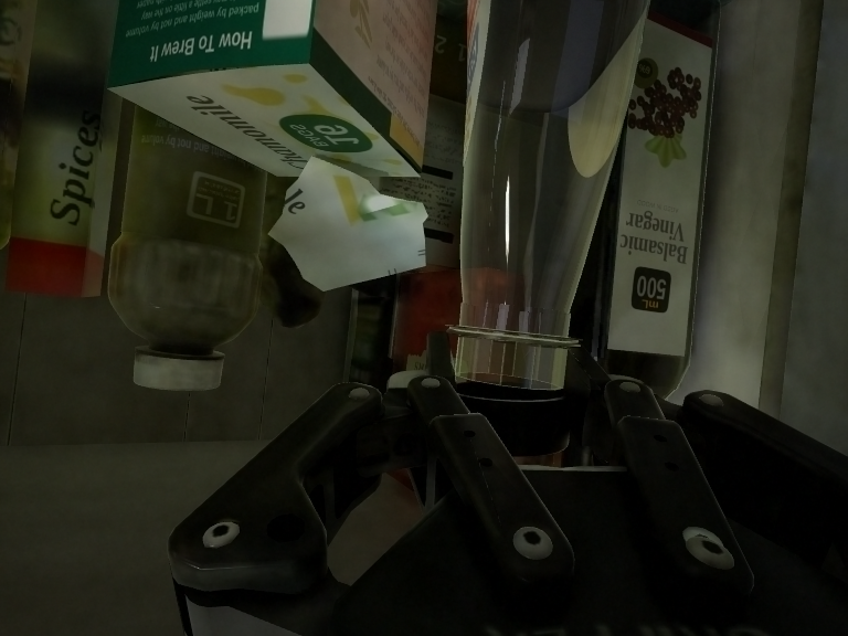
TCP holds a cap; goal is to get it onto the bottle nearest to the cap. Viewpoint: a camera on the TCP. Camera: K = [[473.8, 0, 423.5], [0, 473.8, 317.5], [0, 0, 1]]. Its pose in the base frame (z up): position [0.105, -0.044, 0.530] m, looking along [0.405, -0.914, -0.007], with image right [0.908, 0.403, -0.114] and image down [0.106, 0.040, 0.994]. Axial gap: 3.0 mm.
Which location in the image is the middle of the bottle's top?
(506, 380)
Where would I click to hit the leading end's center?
(506, 389)
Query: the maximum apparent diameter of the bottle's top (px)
108
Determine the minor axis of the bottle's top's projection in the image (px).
11
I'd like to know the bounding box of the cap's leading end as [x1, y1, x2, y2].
[443, 380, 572, 401]
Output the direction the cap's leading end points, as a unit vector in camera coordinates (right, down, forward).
[0.03, -1.00, -0.01]
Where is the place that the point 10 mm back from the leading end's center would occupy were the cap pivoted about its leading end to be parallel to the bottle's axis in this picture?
(502, 420)
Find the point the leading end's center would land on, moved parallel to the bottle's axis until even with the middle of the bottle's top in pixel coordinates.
(507, 380)
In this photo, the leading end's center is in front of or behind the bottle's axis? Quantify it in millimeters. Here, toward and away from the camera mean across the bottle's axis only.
Hard to tell from this view: probably between 5.0 mm in front and 10.0 mm behind. I'd look again from closer, or from another side.
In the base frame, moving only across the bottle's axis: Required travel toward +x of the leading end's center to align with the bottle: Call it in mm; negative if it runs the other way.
0.1
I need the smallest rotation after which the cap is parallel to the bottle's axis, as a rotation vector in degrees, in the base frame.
[1, -5, 0]
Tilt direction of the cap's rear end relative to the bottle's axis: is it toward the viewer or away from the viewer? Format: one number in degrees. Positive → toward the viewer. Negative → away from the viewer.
-2
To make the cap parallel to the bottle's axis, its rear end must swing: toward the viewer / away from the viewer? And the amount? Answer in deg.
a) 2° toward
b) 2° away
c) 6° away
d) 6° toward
a
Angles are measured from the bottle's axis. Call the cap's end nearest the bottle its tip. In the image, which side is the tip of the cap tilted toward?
Left
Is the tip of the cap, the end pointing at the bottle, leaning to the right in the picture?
No
